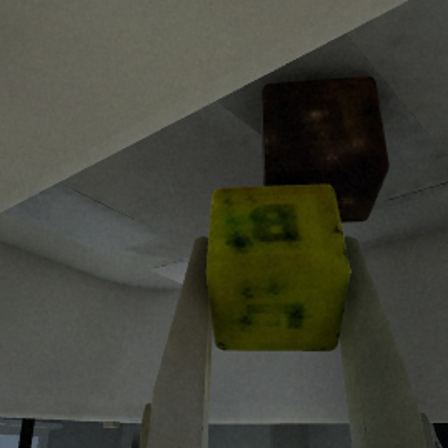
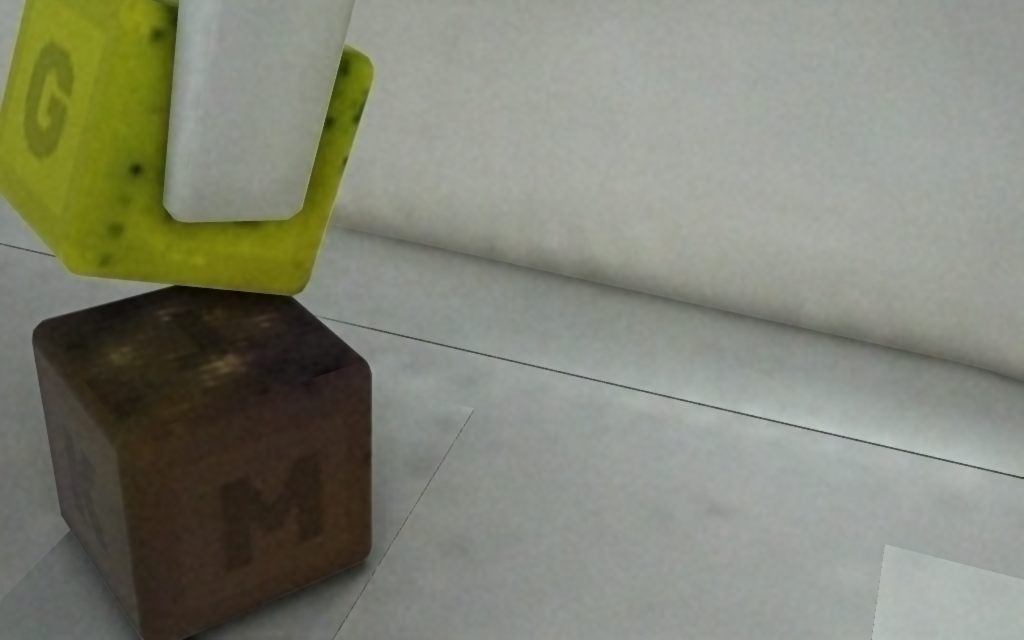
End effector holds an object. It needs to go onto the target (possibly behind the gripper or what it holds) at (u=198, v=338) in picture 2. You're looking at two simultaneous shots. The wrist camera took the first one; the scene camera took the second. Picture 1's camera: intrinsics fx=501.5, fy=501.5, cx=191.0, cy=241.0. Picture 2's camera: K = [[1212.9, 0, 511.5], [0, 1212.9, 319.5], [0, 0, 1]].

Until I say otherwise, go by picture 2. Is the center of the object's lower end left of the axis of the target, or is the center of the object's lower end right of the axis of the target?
Left
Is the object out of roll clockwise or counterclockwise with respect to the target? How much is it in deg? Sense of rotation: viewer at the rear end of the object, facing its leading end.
Clockwise, 0.4°
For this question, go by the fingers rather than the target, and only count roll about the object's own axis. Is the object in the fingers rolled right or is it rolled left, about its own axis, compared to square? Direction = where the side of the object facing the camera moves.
Right
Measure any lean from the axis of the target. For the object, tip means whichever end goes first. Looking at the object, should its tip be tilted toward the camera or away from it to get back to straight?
away
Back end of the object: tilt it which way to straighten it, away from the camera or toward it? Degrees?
Toward the camera, 8.1°
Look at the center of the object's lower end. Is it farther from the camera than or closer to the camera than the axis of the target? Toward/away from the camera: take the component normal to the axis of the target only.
Farther
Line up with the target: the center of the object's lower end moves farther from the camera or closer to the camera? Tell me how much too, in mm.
Closer, 15 mm
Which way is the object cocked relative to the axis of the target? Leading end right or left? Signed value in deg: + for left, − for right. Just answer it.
19.5
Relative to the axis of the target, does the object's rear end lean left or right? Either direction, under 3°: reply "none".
Right
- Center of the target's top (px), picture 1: (321, 202)
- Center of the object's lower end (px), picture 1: (271, 226)
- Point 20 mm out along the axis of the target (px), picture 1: (326, 258)
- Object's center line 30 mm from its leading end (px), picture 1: (275, 299)
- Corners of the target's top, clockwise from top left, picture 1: (267, 176), (390, 170), (367, 223), (266, 227)
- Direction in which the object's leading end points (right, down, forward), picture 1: [0.08, -0.71, 0.70]
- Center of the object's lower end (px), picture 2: (144, 242)
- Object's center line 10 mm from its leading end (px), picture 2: (161, 178)
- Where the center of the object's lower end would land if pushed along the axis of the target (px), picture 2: (149, 290)
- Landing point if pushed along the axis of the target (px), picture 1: (270, 204)
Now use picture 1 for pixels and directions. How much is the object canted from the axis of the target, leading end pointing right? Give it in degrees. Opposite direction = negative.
-1.4
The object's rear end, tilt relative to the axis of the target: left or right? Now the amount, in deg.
Right, 1.4°
